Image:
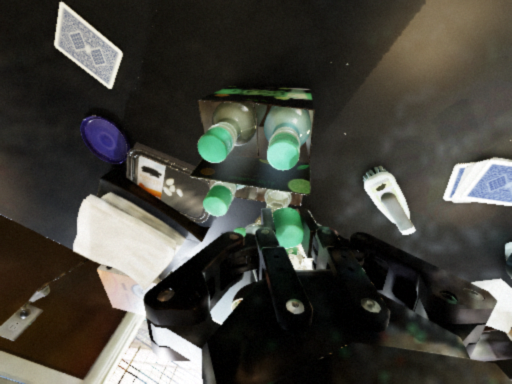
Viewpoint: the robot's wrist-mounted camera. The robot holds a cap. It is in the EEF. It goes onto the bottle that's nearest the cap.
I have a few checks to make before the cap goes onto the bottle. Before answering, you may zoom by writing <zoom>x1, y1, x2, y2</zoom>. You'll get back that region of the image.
<zoom>240, 160, 340, 260</zoom>
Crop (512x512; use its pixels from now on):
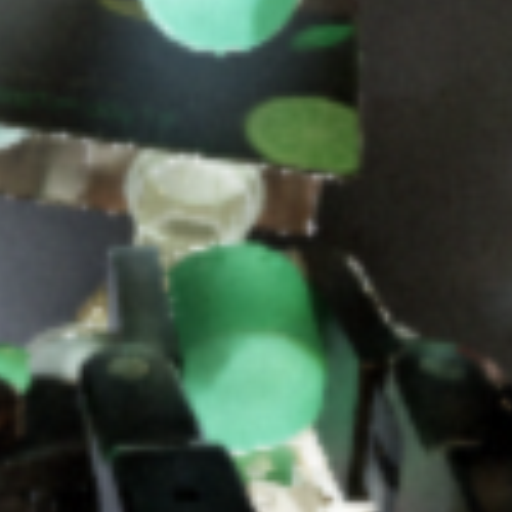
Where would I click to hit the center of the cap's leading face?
[229, 305]
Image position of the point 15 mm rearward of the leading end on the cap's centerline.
[242, 371]
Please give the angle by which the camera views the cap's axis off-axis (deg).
40 degrees
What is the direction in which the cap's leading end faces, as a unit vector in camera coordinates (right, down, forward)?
[0.00, -0.52, 0.85]
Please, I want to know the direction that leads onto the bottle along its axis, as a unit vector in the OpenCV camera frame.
[0.17, -0.55, 0.82]
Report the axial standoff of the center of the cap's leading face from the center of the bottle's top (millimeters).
22.4 mm
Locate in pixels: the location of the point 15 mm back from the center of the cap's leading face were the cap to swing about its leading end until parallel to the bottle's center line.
[224, 373]
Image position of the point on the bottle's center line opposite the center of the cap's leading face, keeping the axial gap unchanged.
[173, 341]
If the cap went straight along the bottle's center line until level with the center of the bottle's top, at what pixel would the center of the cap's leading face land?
[236, 220]
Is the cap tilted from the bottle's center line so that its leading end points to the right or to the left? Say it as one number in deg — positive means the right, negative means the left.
-10
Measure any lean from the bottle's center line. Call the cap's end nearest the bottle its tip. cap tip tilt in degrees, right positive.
-10
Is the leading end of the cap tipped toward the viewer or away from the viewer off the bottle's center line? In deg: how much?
Away, 3 degrees
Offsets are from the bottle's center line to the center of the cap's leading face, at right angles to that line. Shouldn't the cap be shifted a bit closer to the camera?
No
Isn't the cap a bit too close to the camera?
Yes
